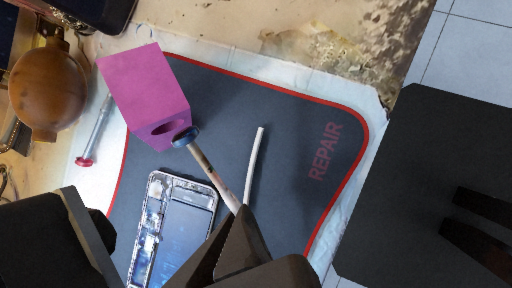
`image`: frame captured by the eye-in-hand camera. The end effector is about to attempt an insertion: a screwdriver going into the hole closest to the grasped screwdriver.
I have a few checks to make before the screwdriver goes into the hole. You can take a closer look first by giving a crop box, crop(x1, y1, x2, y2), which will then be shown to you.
crop(100, 80, 260, 240)
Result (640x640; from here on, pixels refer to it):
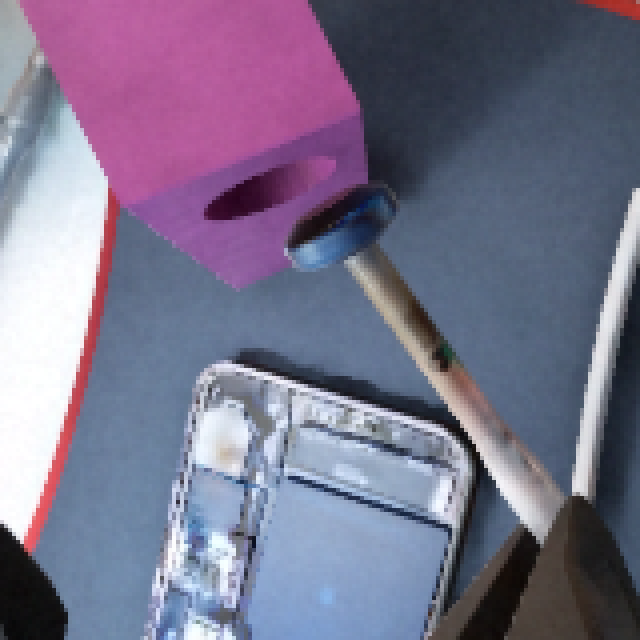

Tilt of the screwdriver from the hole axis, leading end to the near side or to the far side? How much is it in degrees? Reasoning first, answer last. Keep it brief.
If it were straight, the screwdriver would be seen about 77° from end-on
It's seen about 97° from end-on
Its rear end leans 97 - 77 = 20° to the far side, so its leading end points to the near side
Answer: near side, 20°

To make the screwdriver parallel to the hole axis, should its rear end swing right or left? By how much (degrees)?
left, 9°

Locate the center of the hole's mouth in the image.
(272, 189)

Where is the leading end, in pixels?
(326, 203)

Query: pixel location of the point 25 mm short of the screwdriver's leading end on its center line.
(413, 328)

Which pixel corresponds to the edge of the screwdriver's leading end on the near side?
(333, 207)

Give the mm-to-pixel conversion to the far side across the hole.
1.6

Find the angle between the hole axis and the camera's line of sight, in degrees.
75°

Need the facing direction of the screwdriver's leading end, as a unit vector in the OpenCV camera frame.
[-0.47, -0.82, -0.33]

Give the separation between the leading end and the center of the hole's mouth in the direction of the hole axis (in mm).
7.4 mm

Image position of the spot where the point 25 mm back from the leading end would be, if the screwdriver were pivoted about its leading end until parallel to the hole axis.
(397, 344)

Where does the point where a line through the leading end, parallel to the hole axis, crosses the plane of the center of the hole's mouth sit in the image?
(305, 162)
